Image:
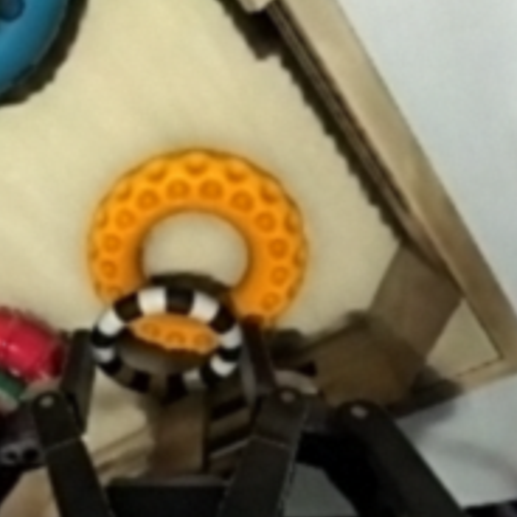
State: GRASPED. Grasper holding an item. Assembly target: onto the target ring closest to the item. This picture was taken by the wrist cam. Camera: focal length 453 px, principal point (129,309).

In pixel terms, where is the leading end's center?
(165,337)

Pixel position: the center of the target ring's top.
(191,273)

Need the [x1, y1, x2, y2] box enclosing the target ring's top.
[95, 175, 295, 352]

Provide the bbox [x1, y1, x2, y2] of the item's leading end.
[94, 284, 237, 380]

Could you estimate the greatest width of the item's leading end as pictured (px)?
143

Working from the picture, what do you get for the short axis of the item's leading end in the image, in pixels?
96

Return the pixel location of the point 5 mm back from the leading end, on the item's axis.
(165,346)

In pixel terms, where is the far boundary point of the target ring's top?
(180,351)

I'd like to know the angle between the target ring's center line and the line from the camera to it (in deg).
28

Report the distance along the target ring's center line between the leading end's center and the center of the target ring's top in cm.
0.8 cm

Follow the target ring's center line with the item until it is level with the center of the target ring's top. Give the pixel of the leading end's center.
(167,326)

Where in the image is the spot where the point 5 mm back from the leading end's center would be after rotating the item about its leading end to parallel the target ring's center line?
(164,344)

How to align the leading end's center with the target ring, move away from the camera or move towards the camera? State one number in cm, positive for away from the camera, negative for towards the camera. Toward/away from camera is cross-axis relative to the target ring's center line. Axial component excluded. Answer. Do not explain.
-2.6

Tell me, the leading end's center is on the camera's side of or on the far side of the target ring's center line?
far side

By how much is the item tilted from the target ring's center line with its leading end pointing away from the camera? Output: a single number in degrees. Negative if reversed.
-11

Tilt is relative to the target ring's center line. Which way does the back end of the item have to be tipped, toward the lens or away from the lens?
Toward the lens

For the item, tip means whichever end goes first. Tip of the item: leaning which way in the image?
Left

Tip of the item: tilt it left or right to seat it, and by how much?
Right by 7°

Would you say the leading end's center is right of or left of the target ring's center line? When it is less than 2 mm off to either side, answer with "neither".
left

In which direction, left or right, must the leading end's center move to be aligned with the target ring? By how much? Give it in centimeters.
0.7 cm right
